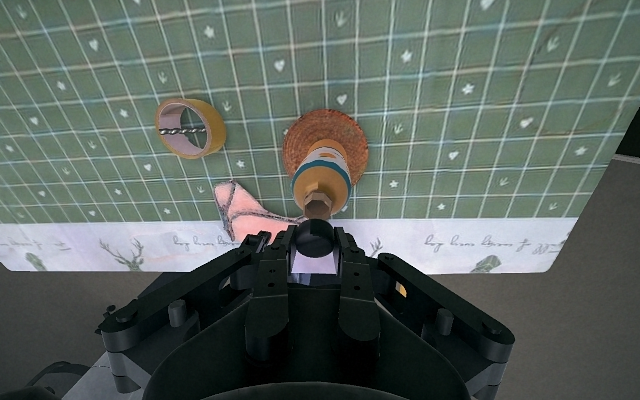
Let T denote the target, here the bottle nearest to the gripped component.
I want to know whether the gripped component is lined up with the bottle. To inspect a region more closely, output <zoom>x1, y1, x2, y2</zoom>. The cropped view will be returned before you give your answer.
<zoom>250, 160, 350, 260</zoom>
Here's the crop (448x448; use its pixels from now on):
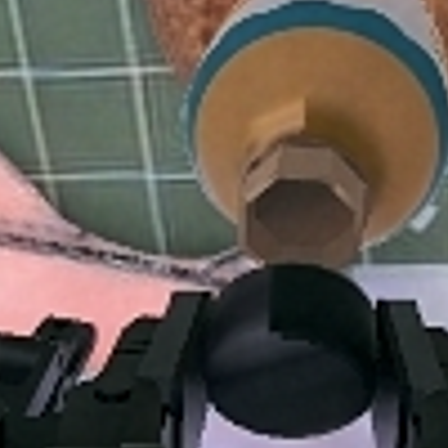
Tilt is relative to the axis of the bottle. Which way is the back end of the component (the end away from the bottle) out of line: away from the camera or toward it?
Away from the camera
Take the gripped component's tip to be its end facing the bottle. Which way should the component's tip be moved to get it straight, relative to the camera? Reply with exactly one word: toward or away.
away
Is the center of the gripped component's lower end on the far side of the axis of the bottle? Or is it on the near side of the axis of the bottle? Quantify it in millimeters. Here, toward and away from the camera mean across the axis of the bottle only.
far side, 12.6 mm
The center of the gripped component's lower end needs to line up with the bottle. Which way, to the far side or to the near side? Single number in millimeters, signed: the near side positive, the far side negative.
12.6
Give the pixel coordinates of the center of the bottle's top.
(298,229)
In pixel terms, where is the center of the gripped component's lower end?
(292,313)
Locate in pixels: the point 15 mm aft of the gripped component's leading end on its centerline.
(291,381)
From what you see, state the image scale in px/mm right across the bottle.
5.4
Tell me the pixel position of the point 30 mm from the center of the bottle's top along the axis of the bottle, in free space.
(280,322)
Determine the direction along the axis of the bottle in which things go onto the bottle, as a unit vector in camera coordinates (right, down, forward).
[0.08, -0.42, 0.90]
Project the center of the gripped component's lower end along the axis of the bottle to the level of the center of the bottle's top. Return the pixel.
(297,288)
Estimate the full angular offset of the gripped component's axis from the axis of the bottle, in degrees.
16°
